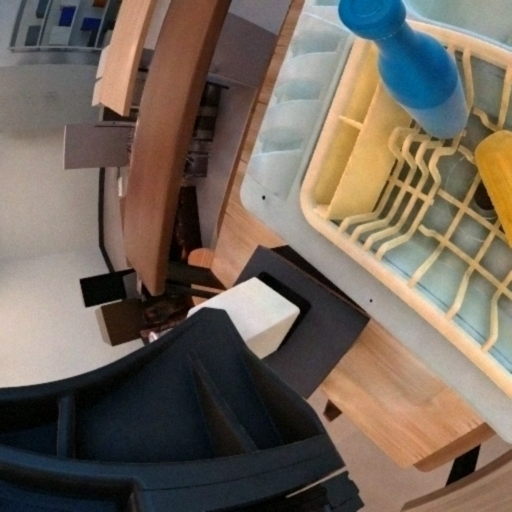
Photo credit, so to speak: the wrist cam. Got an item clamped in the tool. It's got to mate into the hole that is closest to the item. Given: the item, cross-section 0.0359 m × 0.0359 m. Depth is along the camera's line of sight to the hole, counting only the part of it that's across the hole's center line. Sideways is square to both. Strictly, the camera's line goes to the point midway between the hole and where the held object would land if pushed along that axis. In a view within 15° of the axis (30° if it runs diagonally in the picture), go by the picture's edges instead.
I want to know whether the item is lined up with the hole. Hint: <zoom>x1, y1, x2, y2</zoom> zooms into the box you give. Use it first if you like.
<zoom>180, 200, 340, 360</zoom>
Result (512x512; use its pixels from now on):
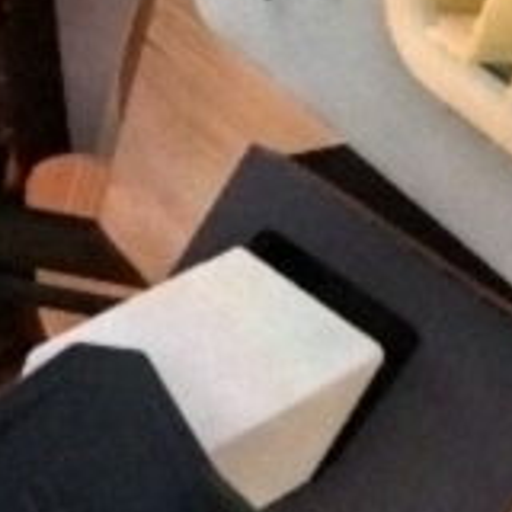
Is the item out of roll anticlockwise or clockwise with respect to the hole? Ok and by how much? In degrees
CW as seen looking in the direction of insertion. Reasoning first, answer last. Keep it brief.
Across its leading end, its midline runs from [205, 313] to [345, 422]
Matched to the hole, that would run from [206, 311] to [344, 424]
So it's rolled about 2° anticlockwise
Answer: Anticlockwise, 2°
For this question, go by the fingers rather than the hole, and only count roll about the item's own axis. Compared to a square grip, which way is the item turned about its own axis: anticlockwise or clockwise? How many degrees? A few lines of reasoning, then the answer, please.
Across its leading end, its midline runs from [205, 313] to [345, 422]
Square in the fingers, that would run from [207, 310] to [343, 425]
So it's rolled about 3° anticlockwise
Answer: Anticlockwise, 3°
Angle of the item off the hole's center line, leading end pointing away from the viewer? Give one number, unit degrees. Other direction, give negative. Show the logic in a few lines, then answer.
If it were straight, the item would be seen about 17° from end-on
It's seen about 37° from end-on
Its back end leans 37 - 17 = 20° away from the viewer, so its leading end points toward the viewer
Answer: -20
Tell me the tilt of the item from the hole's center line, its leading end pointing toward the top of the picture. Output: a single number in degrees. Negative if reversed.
0
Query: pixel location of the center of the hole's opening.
[289, 358]
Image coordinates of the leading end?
[273, 366]
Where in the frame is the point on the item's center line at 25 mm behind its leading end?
[196, 410]
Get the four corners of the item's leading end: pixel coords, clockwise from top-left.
[239, 240], [389, 350], [306, 485], [175, 378]
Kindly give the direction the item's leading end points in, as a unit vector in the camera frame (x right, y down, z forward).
[0.55, -0.12, 0.82]
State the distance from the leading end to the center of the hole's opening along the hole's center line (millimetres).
11.6 mm
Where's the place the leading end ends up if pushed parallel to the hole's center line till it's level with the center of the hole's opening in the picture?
[288, 358]
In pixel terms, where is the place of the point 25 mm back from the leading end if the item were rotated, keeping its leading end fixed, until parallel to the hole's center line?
[234, 389]
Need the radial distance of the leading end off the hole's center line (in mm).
0.3 mm
